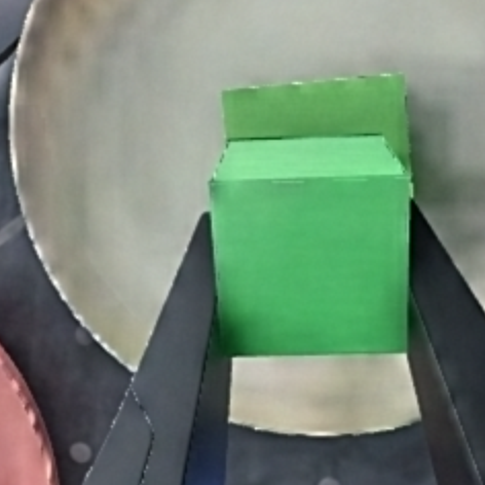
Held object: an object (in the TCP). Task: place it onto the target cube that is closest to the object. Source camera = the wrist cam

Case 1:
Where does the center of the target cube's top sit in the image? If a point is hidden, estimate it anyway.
(319, 172)

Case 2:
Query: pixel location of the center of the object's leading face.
(306, 208)

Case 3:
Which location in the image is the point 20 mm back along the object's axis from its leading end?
(309, 244)

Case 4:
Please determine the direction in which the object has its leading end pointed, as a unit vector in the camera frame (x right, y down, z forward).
[0.03, -0.27, 0.96]

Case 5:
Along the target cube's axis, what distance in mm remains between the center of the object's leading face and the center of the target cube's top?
Hard to tell from nearly end-on: probably 30 to 48 mm. A side view would settle it.

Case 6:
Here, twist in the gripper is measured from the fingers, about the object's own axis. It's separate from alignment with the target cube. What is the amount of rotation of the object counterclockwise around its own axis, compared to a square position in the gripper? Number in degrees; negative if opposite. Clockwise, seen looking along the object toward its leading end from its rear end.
-3

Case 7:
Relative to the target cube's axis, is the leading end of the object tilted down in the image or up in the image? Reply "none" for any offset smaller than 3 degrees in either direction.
Up

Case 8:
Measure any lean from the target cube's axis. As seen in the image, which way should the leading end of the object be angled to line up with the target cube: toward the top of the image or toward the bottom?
bottom

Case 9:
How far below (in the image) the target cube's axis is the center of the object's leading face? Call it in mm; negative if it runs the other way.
+3.5

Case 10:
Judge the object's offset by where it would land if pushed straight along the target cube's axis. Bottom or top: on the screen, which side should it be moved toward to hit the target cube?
top

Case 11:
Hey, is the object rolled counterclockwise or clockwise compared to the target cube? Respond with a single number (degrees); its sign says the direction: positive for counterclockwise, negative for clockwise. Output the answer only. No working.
-3

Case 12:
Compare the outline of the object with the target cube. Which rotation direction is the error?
Clockwise

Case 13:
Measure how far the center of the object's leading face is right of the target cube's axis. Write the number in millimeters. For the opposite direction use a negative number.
-3.5

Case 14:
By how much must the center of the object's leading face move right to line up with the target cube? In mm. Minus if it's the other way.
+3.5

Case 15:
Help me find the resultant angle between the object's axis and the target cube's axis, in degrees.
10
